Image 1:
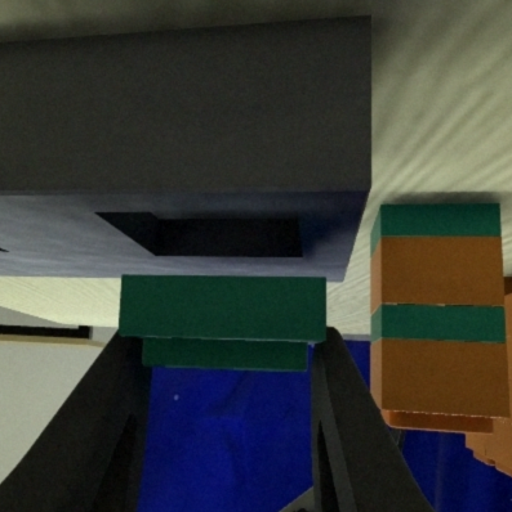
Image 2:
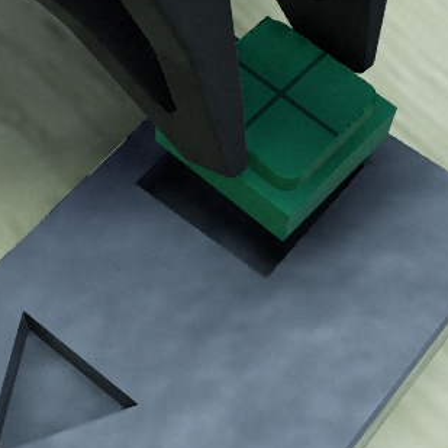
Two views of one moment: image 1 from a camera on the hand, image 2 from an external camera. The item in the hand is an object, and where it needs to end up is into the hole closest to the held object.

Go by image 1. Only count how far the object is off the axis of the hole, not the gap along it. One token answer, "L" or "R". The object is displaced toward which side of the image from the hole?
R
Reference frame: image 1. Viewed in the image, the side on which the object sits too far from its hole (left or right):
Right
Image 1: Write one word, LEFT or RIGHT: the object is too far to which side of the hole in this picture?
RIGHT
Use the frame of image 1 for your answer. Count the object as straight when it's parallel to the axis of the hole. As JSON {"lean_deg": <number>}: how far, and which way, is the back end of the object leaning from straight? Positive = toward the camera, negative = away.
{"lean_deg": -2}
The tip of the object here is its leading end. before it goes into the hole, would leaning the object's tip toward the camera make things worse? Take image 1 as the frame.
yes
